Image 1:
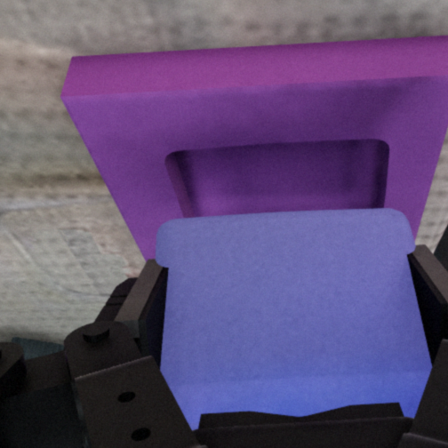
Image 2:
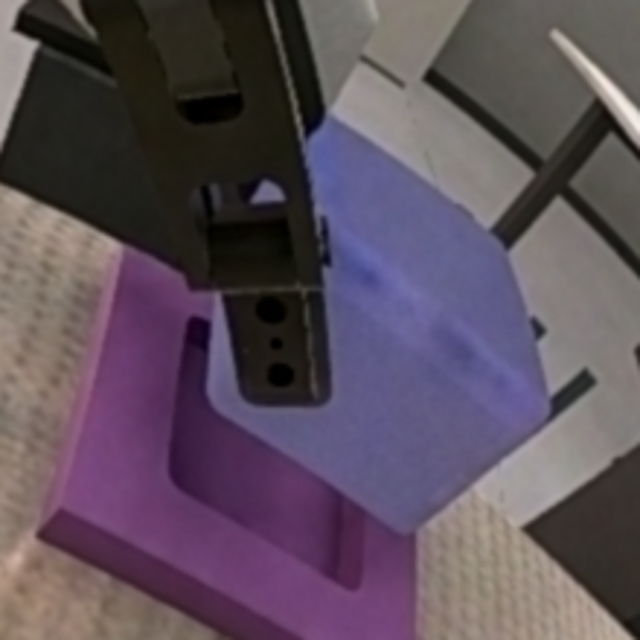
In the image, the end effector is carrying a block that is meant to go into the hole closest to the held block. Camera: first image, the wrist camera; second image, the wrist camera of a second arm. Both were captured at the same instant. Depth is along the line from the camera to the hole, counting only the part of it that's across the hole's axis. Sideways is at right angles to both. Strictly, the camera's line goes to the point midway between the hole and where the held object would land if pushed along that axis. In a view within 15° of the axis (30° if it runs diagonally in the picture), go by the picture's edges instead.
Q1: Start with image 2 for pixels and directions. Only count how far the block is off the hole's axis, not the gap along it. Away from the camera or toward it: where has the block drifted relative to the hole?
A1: Toward it
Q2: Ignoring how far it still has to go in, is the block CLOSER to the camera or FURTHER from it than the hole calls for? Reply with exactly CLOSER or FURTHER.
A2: CLOSER
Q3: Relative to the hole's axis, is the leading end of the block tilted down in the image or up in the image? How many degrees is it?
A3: Down, 0.4 degrees
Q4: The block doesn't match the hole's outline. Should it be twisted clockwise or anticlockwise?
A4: anticlockwise
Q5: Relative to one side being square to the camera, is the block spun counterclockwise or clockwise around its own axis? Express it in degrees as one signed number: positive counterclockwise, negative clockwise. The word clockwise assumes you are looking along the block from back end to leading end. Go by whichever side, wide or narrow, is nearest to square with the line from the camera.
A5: +26.3
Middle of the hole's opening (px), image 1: (283, 207)
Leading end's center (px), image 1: (285, 266)
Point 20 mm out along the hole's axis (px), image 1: (285, 257)
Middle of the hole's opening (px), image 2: (277, 442)
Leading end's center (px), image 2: (315, 382)
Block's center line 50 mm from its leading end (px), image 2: (426, 259)
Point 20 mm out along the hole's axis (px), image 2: (316, 404)
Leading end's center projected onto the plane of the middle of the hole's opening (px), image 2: (264, 434)
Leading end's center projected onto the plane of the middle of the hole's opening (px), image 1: (282, 199)
